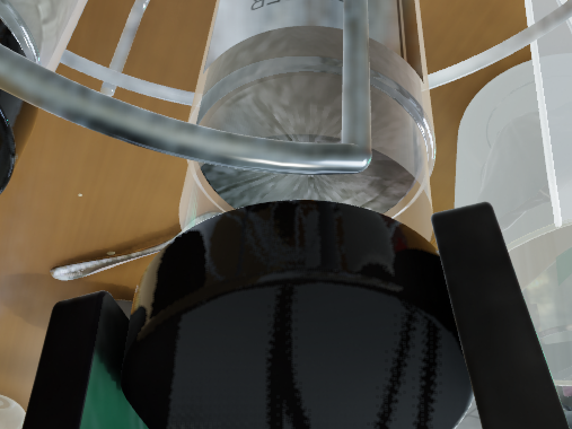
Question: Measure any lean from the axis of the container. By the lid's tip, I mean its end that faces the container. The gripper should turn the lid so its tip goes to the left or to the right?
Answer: So the tip goes to the right.
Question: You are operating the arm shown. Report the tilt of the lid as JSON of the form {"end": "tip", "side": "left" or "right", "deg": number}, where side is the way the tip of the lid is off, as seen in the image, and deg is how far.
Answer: {"end": "tip", "side": "left", "deg": 5}
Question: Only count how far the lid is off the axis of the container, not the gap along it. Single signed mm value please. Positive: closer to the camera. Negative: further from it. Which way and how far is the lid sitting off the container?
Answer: 2.0
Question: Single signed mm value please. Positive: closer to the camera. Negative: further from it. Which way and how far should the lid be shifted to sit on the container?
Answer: -2.0
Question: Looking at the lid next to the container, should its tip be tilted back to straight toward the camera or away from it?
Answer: Its tip should be tilted back toward the camera.
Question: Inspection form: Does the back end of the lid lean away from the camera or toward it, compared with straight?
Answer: The back end leans 7° toward the camera.
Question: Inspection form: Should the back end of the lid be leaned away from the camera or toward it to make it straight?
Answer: The back end should be leaned 7° away from the camera.
